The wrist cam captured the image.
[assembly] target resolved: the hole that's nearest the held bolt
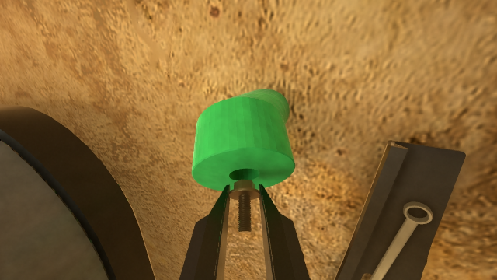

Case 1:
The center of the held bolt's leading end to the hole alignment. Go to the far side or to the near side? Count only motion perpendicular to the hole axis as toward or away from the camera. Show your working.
Leading end at [244, 183], hole at [244, 175]
Gap along the axis ≈ 7.8 mm
Pushed straight in, it lands at [243, 171]
Its miss has a component of 3.8 px to the near side
Scale that way ≈ 0.62 px/mm
Offset = 3.8 / 0.62 = 6.1 mm
Answer: far side
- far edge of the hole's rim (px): [244, 180]
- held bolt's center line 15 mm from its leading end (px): [244, 207]
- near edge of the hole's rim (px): [243, 168]
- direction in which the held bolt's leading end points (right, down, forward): [-0.02, -0.81, 0.58]
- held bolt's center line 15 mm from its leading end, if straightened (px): [246, 208]
